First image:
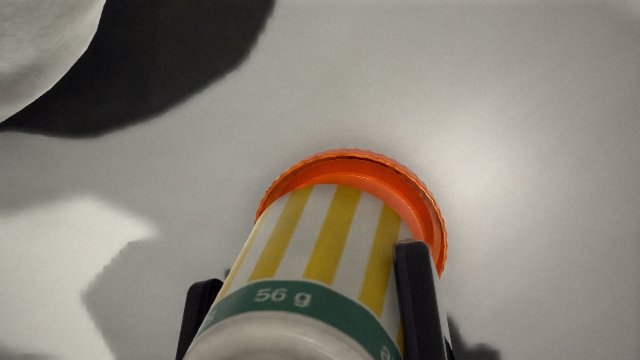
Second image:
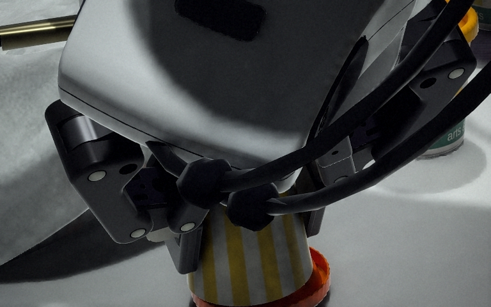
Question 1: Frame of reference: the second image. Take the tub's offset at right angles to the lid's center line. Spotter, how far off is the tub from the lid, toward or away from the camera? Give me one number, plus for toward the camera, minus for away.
+4.6 mm
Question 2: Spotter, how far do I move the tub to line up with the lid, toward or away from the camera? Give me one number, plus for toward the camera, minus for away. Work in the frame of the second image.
-4.6 mm
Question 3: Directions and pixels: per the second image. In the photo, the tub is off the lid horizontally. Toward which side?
The left side
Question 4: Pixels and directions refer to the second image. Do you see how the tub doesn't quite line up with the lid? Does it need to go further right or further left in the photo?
It needs to go further right.
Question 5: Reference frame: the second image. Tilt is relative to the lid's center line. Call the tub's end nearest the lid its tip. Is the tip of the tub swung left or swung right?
It's swung right.
